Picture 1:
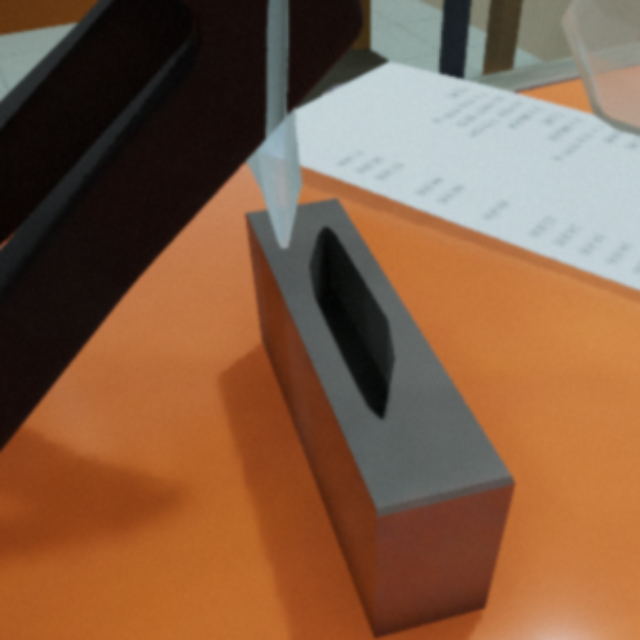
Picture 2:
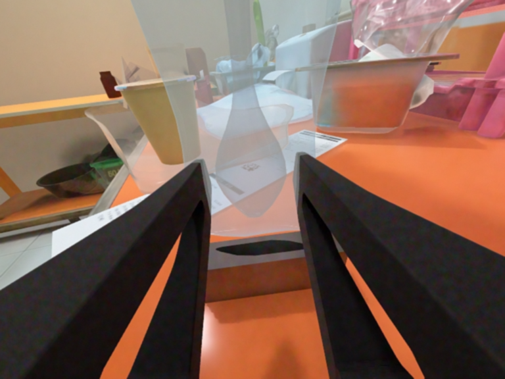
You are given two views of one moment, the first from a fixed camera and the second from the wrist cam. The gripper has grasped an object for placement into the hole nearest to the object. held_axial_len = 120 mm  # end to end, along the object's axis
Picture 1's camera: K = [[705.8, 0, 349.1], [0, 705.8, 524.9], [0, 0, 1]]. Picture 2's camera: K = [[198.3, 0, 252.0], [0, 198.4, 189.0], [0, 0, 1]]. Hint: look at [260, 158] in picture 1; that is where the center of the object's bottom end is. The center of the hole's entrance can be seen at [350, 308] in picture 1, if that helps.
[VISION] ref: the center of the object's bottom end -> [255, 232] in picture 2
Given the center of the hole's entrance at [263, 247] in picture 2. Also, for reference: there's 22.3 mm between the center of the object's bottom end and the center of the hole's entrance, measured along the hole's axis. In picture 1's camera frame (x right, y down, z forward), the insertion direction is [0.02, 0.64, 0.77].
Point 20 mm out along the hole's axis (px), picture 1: [348, 175]
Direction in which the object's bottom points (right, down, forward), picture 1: [-0.03, 0.63, 0.77]
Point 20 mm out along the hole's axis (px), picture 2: [261, 218]
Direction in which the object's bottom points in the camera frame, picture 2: [0.07, 0.86, 0.50]
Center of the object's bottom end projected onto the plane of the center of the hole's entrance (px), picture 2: [259, 266]
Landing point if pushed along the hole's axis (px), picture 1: [276, 308]

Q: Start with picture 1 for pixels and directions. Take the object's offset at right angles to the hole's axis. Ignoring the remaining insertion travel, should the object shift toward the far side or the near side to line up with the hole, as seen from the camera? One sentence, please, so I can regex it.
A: It should shift toward the near side.

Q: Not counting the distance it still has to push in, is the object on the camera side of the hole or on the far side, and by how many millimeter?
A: On the far side, 1 mm.

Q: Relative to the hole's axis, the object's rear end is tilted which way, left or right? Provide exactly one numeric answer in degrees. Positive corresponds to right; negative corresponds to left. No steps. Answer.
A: 3

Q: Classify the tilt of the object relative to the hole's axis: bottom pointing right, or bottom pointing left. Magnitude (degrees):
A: Left, 3 deg

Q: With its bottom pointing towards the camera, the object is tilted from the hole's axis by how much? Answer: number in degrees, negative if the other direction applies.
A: -1
